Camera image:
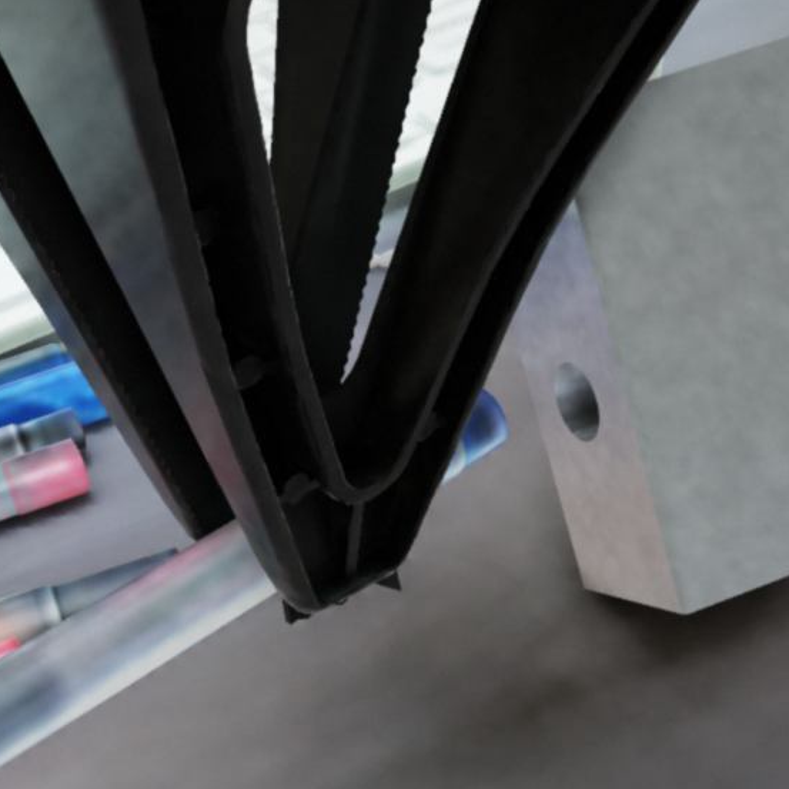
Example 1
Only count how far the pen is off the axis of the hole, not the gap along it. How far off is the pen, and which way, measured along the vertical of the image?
2.0 mm toward the top
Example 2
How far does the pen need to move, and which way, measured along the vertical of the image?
2.0 mm toward the bottom
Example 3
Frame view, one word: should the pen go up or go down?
down
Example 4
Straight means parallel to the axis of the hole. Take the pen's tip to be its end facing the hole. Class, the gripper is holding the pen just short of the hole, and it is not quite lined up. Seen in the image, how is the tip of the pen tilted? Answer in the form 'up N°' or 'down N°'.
up 10°
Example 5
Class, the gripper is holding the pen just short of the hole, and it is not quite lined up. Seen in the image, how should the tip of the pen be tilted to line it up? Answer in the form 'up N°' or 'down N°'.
down 10°
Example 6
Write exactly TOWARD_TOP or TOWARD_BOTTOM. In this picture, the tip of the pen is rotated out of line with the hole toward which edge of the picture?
TOWARD_TOP
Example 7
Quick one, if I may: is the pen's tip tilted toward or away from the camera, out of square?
Away
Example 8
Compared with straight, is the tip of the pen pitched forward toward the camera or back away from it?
The tip is pitched back away from the camera.
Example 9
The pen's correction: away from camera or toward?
Away from the camera.
